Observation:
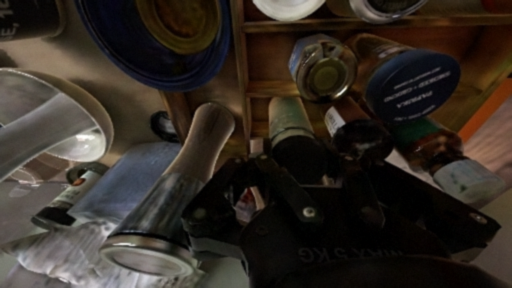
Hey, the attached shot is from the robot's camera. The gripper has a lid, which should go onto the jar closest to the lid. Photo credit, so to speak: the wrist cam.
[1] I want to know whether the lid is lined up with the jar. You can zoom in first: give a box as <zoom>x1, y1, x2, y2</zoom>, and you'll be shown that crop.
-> <zoom>240, 120, 340, 220</zoom>
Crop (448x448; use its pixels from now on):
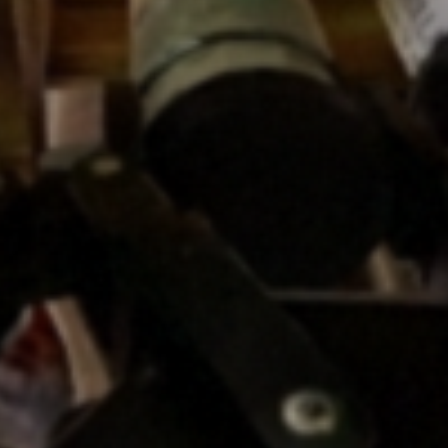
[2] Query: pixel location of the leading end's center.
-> (251, 178)
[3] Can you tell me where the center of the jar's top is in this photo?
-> (243, 151)
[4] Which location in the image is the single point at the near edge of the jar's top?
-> (227, 68)
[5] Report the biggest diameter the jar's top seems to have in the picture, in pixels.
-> 210
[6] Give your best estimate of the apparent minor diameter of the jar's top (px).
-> 152
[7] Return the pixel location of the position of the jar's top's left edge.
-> (141, 168)
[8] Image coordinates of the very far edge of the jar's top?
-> (256, 220)
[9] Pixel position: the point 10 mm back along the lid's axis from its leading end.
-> (261, 207)
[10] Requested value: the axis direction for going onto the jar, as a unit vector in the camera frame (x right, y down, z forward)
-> [0.05, -0.62, 0.78]
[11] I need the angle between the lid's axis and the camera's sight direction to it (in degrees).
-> 35
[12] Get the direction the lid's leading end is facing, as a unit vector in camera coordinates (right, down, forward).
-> [0.01, -0.46, 0.89]
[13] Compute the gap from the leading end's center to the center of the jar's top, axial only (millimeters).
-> 8.1
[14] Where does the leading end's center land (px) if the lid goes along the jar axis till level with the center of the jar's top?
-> (245, 152)
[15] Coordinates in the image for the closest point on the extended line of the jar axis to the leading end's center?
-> (248, 177)
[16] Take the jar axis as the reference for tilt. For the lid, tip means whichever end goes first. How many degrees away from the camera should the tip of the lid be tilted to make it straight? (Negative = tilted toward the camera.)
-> -10°
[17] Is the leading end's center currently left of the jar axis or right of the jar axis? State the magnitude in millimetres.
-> 0.5 mm right
